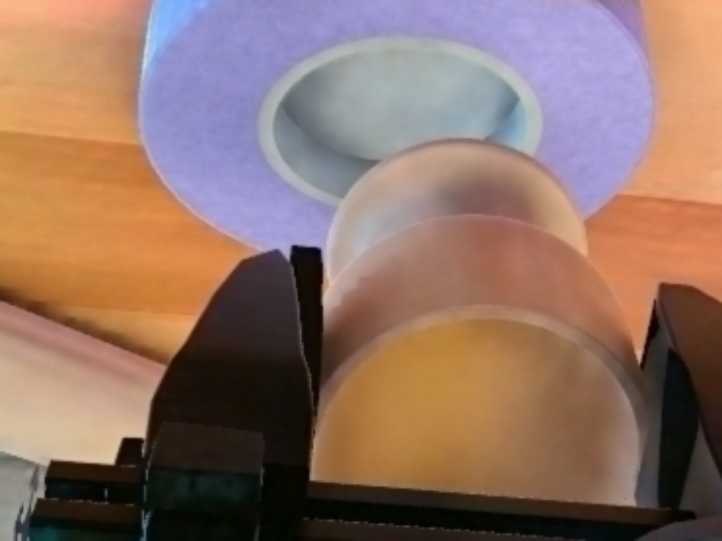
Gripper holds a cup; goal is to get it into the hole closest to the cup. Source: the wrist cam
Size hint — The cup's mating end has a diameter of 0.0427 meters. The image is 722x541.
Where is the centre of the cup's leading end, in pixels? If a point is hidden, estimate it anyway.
[457, 255]
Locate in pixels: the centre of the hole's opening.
[401, 132]
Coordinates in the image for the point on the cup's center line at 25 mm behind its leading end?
[465, 336]
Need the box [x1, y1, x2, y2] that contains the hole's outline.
[273, 46, 527, 207]
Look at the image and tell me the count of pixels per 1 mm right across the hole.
5.7
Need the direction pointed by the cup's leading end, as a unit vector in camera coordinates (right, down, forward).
[-0.08, -0.37, 0.93]
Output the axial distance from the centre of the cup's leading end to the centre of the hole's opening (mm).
26 mm
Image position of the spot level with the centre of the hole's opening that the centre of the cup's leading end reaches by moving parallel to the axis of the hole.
[451, 130]
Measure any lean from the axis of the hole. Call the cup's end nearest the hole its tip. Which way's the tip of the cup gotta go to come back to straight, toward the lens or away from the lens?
Toward
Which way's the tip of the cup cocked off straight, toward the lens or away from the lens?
Away
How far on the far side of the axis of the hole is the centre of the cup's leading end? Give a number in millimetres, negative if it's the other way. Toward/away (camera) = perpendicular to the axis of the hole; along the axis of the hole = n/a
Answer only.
0
